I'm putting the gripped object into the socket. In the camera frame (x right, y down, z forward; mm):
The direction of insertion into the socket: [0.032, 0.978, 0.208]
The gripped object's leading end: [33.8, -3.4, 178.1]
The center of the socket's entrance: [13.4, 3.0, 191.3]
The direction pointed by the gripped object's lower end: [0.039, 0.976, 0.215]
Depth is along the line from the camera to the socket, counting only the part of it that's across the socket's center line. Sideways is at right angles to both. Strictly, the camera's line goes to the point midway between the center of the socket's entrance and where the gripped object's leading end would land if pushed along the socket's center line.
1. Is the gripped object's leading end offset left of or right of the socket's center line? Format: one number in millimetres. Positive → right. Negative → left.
22

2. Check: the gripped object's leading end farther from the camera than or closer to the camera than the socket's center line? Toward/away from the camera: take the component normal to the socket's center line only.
closer

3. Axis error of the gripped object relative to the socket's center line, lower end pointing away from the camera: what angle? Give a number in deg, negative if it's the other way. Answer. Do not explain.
0.5
